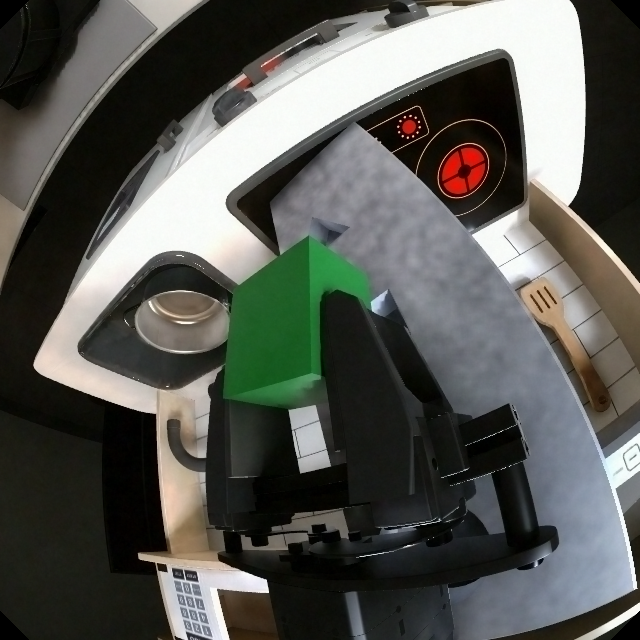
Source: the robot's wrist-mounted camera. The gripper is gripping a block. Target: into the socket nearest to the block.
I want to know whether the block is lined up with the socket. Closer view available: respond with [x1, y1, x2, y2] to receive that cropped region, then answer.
[240, 220, 510, 490]
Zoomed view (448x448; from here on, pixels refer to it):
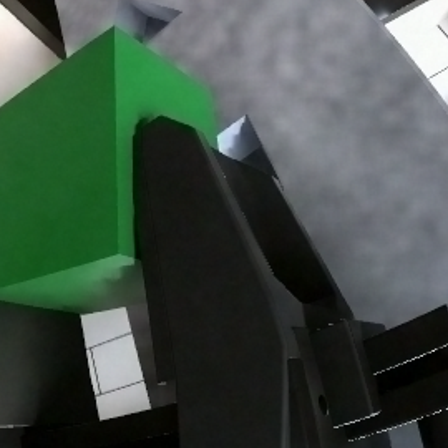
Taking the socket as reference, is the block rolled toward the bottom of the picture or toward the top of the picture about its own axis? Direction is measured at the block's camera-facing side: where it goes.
Down
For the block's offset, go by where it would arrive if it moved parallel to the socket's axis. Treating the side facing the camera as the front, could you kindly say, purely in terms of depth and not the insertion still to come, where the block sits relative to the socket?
In front of it
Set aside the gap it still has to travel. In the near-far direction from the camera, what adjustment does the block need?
Move it farther from the camera.
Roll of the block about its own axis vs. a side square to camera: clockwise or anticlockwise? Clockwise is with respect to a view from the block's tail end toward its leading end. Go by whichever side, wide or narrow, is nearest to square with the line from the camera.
Anticlockwise
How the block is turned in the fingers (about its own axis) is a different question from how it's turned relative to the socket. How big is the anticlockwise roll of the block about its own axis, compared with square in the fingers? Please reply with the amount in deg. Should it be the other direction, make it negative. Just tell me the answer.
-10
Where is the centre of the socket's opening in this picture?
(208, 230)
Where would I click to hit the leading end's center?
(145, 208)
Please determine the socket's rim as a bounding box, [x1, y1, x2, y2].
[126, 113, 319, 347]
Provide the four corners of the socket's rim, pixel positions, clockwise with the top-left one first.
(126, 201), (246, 113), (319, 268), (166, 347)
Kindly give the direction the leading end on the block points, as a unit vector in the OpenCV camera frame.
[0.68, 0.31, 0.66]
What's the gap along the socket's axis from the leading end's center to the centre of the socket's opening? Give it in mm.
25.6 mm
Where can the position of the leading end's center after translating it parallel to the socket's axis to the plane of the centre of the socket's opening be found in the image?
(215, 234)
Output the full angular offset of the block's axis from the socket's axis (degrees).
1°
